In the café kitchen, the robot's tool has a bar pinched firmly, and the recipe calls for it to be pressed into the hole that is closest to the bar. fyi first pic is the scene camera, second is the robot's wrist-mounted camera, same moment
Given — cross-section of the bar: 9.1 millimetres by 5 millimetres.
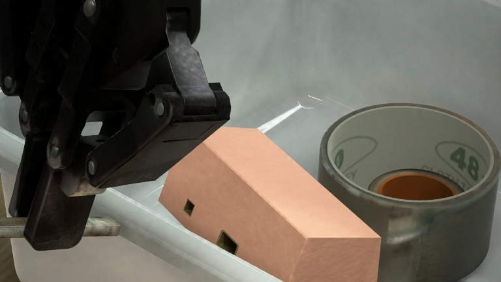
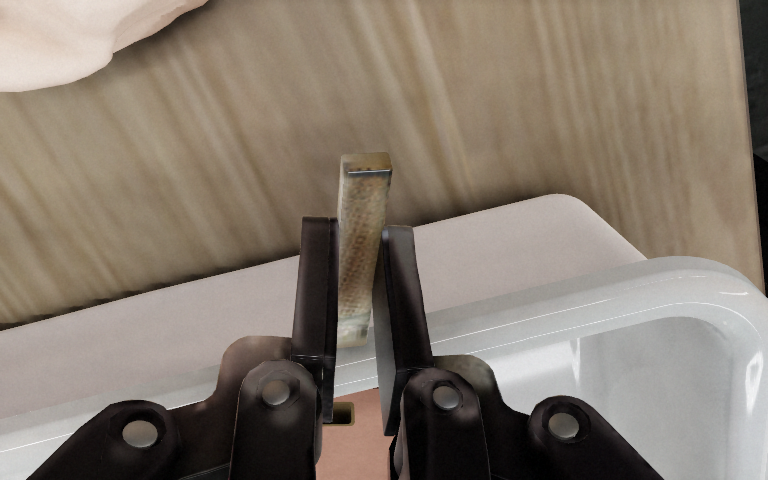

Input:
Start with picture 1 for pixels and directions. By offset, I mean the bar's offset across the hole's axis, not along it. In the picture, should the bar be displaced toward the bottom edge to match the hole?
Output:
Yes
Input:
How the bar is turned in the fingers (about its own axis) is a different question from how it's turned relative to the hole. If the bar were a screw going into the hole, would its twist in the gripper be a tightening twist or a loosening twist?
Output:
It would be a loosening twist of 9 degrees.
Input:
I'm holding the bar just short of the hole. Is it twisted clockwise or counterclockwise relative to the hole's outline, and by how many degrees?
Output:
Counterclockwise, 7 degrees.
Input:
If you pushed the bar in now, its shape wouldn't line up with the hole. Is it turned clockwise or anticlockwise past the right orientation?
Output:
It's turned anticlockwise past it.
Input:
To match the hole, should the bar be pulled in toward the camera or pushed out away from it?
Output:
Pushed out
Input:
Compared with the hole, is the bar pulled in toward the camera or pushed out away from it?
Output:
Pulled in
